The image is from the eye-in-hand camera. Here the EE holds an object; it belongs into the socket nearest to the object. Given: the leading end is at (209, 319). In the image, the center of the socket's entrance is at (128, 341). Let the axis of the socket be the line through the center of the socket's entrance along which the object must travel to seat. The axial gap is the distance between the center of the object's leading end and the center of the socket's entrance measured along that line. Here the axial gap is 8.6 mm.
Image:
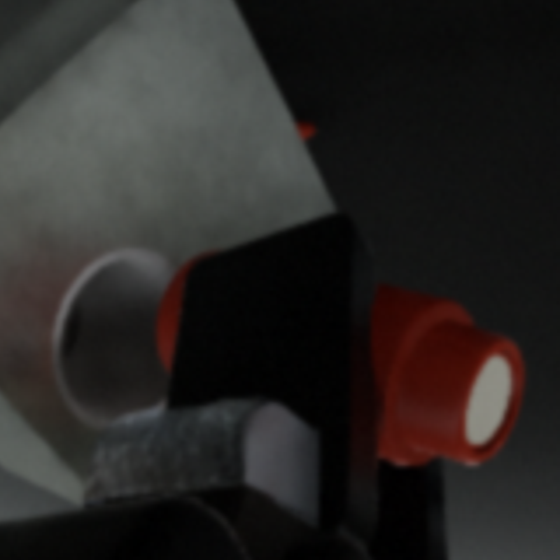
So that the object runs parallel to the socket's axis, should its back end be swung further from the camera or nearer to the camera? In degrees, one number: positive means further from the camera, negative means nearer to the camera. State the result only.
2.2

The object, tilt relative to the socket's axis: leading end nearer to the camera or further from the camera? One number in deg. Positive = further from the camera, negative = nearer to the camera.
2.2

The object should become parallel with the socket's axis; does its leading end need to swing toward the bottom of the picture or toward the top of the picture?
down

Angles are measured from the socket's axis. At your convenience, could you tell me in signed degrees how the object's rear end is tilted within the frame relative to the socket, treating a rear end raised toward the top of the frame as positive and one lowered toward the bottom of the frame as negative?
-3.8°

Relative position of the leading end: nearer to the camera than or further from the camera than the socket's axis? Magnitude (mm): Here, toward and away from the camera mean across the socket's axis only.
further, 5.9 mm

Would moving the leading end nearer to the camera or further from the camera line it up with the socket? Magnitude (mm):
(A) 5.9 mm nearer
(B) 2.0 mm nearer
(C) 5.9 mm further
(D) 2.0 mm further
A

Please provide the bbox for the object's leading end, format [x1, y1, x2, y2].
[153, 249, 259, 387]

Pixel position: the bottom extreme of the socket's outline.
(111, 423)

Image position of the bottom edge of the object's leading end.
(191, 387)

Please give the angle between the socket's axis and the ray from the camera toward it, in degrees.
41.3°

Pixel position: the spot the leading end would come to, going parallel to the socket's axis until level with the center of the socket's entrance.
(166, 310)
